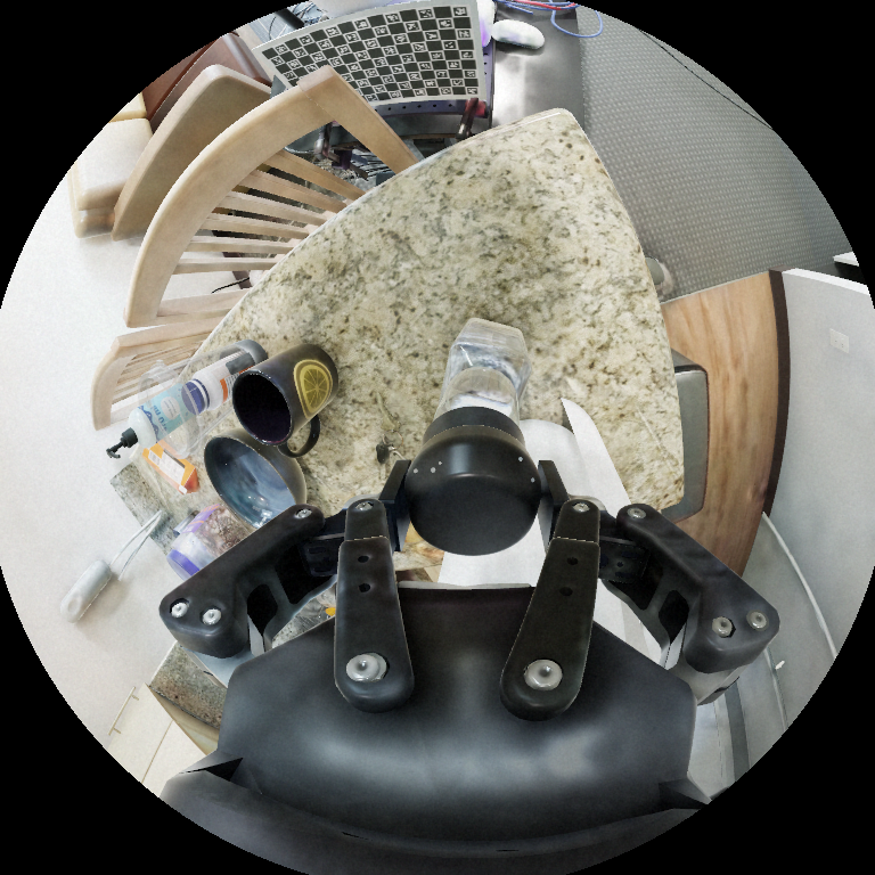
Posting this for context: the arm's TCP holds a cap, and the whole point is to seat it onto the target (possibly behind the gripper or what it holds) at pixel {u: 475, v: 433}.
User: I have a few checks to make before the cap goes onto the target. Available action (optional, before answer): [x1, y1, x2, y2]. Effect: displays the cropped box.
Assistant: [400, 360, 600, 560]
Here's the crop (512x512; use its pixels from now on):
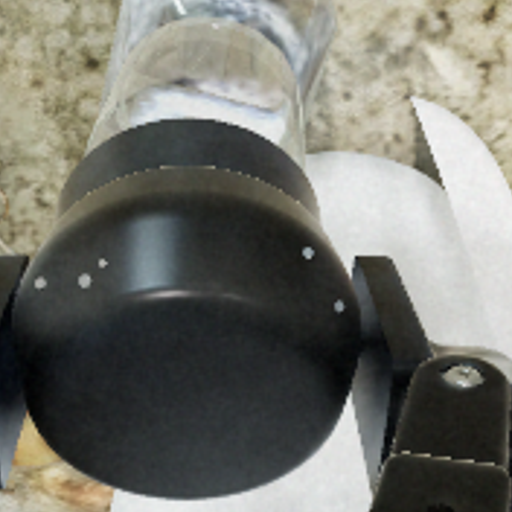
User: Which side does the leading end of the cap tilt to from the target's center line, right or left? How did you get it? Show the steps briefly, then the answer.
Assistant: Leading end at [187, 235]
30 mm back along its center line: [186, 355]
If it were straight, that would be at [167, 345]
The difference has a component of 20.8 px right
At about 6.76 px/mm, that's 20.8 / 6.76 = 3.1 mm
Its back end leans asin(3.1 / 30) = 6° that way, so its leading end points left
Answer: left
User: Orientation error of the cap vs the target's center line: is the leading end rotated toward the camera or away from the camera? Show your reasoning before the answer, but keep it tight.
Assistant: Leading end at [187, 235]
30 mm back along its center line: [186, 355]
If it were straight, that would be at [167, 345]
The difference has a component of 7.3 px away from the camera
At about 5.05 px/mm, that's 7.3 / 5.05 = 1.4 mm
Its back end leans asin(1.4 / 30) = 3° that way, so its leading end points toward the camera
Answer: toward
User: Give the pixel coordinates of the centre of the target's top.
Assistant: [192, 187]
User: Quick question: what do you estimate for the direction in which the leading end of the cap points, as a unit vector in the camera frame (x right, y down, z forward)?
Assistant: [0.10, -0.56, 0.82]
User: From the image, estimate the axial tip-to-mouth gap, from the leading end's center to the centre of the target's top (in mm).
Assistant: 16.4 mm
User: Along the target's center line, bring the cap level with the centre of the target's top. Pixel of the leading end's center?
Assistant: [195, 189]
